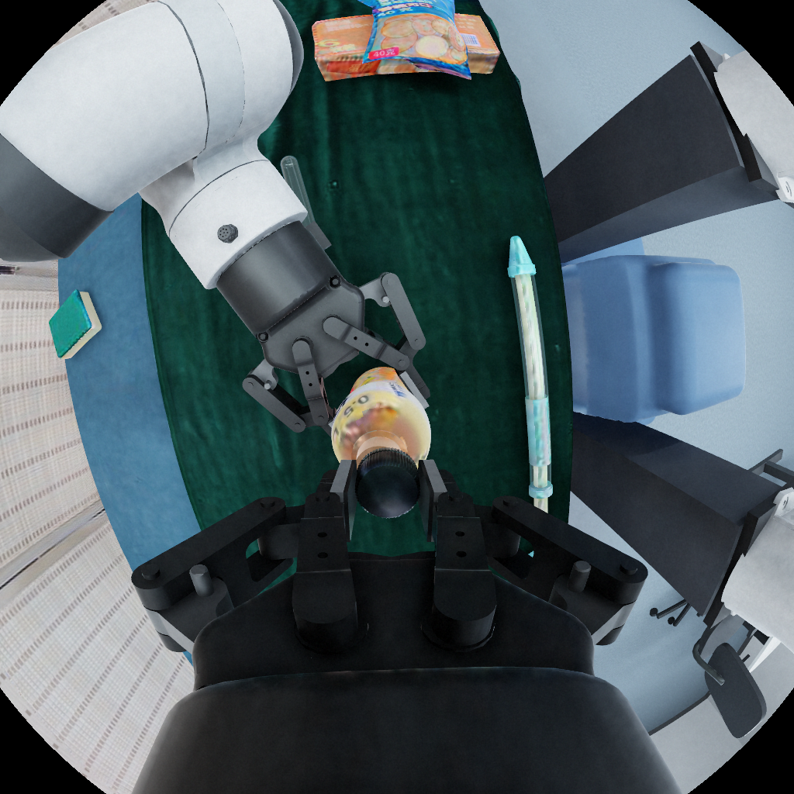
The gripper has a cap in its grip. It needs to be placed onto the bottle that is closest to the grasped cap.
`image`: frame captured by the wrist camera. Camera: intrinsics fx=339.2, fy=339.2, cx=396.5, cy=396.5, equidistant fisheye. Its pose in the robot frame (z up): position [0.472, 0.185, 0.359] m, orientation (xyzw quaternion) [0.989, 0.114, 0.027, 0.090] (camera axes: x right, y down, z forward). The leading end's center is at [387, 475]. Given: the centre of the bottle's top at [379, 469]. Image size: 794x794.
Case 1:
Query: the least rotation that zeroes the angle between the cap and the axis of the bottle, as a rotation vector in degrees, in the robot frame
[-2, -1, 0]
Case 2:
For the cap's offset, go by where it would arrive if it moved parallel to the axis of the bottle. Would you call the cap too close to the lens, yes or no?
No
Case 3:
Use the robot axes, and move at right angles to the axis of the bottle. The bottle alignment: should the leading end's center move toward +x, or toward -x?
-x
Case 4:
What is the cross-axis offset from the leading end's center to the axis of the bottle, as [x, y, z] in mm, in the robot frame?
[-4.1, 0.8, 0.0]
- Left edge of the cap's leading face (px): [356, 475]
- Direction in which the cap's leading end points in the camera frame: [-0.04, -0.22, 0.97]
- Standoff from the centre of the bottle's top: 3.6 mm
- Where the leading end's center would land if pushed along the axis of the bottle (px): [387, 472]
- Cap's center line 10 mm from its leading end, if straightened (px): [387, 484]
